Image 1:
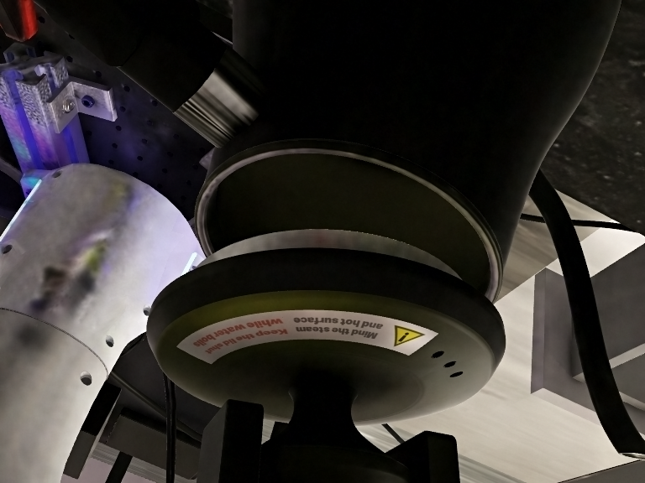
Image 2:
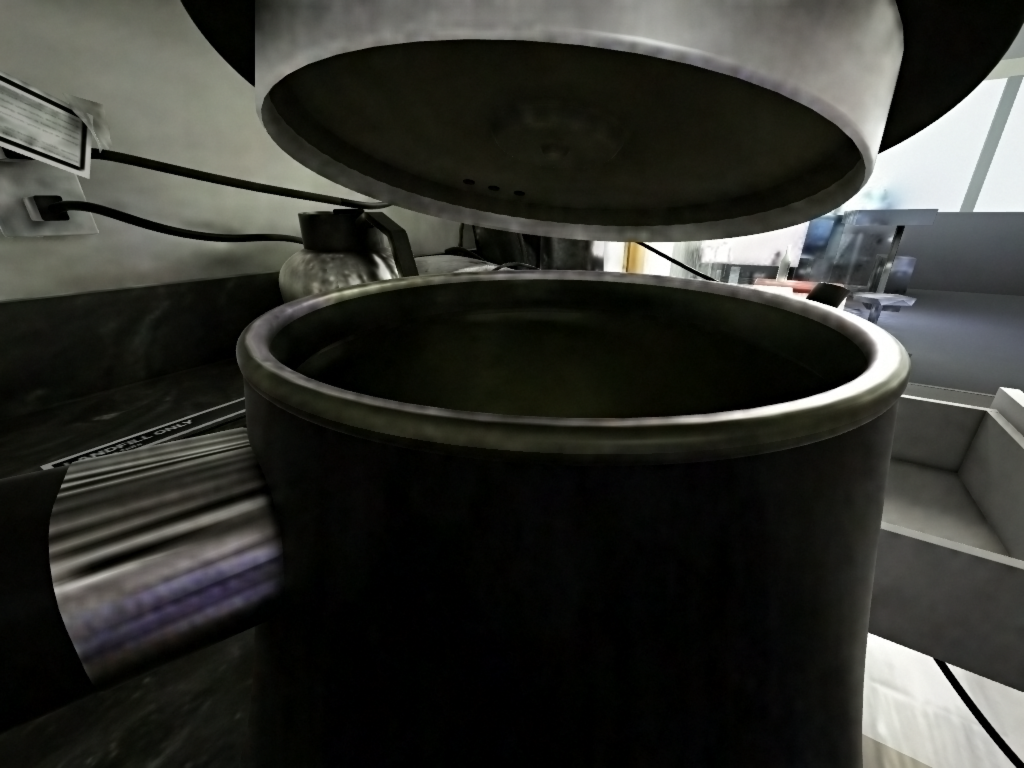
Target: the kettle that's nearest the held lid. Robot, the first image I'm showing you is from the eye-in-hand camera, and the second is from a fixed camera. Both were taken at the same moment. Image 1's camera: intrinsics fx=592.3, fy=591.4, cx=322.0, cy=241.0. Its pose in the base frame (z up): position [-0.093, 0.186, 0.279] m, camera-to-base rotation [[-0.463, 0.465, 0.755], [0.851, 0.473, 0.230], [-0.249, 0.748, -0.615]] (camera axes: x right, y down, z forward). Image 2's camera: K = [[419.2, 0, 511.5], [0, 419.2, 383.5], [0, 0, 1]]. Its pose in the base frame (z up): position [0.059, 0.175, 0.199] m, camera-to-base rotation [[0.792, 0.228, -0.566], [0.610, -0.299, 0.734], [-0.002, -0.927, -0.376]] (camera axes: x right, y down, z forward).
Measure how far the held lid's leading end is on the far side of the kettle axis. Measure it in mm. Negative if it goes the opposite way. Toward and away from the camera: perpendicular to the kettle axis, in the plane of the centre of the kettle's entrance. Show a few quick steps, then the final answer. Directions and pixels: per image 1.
Image 1: leading end at (326, 309), kettle at (340, 265)
Image 2: leading end at (549, 195), kettle at (551, 302)
Let g be the gap along the axis, d the offset away from image 1's camera, and s the offset to the right in image 1
s ≈ -0.2 mm
In image 1 it looks 11.4 mm out along the axis: 0.81 g + 0.59 d = 11.4
In image 2 it looks -0.8 mm across the axis (right is positive): 0.98 d + 0.21 s = -0.8
Solving: g = 14.6 mm, d = -0.8 mm
Answer: -0.8
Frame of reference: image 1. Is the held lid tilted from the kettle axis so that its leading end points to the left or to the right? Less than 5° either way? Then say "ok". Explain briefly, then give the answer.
Leading end at (326, 309)
30 mm back along its center line: (321, 431)
If it were straight, that would be at (292, 423)
The difference has a component of 30.6 px to the right
At about 4.63 px/mm, that's 30.6 / 4.63 = 6.6 mm
Its rear end leans asin(6.6 / 30) = 13° that way, so its leading end points to the left
Answer: left
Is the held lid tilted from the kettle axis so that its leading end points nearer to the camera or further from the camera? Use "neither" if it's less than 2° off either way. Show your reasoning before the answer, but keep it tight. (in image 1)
If it were straight, the held lid would be seen about 58° from end-on
It's seen about 62° from end-on
Its rear end leans 62 - 58 = 4° further from the camera, so its leading end points nearer to the camera
Answer: nearer
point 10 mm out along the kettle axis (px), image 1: (331, 296)
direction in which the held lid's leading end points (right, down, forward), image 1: [0.04, -0.83, 0.56]
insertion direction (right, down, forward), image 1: [0.25, -0.75, 0.61]
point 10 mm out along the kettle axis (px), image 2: (554, 232)
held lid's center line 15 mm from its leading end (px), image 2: (564, 74)
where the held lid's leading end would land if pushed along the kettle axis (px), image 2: (546, 302)
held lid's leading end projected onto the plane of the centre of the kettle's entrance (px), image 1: (340, 263)
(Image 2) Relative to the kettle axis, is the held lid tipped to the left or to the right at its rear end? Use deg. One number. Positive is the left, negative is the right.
-6
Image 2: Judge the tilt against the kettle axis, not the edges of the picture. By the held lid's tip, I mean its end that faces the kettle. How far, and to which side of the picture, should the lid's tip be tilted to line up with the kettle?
6° to the right
